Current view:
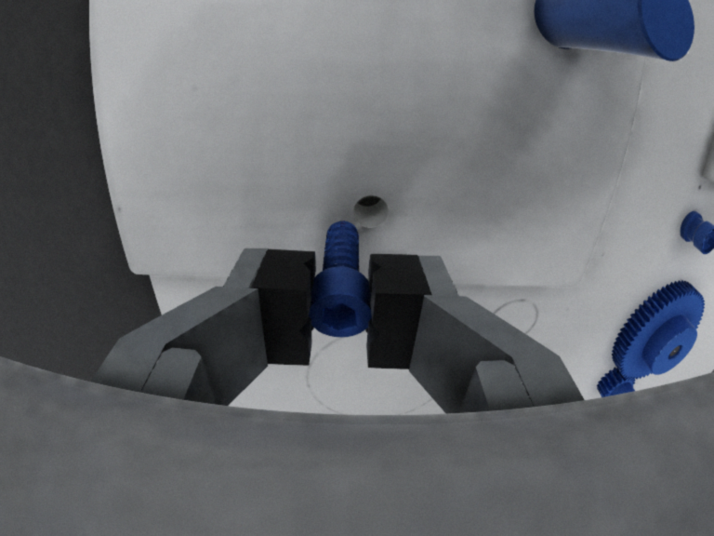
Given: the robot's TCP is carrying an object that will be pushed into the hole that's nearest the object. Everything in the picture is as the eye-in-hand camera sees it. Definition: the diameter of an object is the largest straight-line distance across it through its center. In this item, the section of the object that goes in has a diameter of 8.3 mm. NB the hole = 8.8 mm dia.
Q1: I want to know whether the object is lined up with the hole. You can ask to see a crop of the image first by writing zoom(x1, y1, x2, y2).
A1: zoom(240, 170, 430, 360)
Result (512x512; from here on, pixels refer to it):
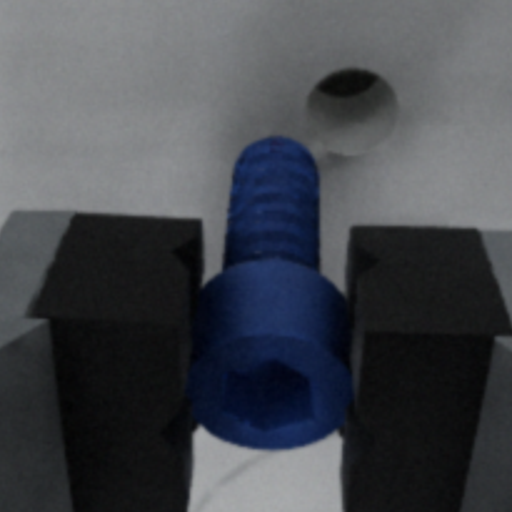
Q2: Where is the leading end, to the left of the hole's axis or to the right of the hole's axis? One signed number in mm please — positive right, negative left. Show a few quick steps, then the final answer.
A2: Leading end at (276, 172), hole at (352, 113)
Gap along the axis ≈ 3.5 mm
Pushed straight in, it lands at (276, 156)
Its miss has a component of 78.7 px left
Scale that way ≈ 10.29 px/mm
Offset = 78.7 / 10.29 = 7.6 mm
Final answer: -7.6
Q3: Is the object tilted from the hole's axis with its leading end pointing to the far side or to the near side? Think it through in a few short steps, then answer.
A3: Leading end at (276, 172)
20 mm back along its center line: (272, 316)
If it were straight, that would be at (277, 294)
The difference has a component of 22.4 px to the far side
At about 10.45 px/mm, that's 22.4 / 10.45 = 2.1 mm
Its tail end leans asin(2.1 / 20) = 6° that way, so its leading end points to the near side
Final answer: near side
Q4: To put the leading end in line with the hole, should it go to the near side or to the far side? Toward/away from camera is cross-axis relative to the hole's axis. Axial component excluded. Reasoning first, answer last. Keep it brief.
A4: Leading end at (276, 172), hole at (352, 113)
Gap along the axis ≈ 3.5 mm
Pushed straight in, it lands at (276, 156)
Its miss has a component of 37.0 px to the far side
Scale that way ≈ 9.29 px/mm
Offset = 37.0 / 9.29 = 4.0 mm
Final answer: near side
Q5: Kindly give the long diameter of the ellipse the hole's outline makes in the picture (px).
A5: 92
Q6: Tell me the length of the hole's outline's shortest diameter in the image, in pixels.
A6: 83
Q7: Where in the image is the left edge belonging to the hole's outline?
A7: (305, 116)
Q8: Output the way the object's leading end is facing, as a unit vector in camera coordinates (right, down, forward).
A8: [-0.01, -0.64, 0.77]
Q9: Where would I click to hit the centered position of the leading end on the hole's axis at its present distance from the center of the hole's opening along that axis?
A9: (354, 128)
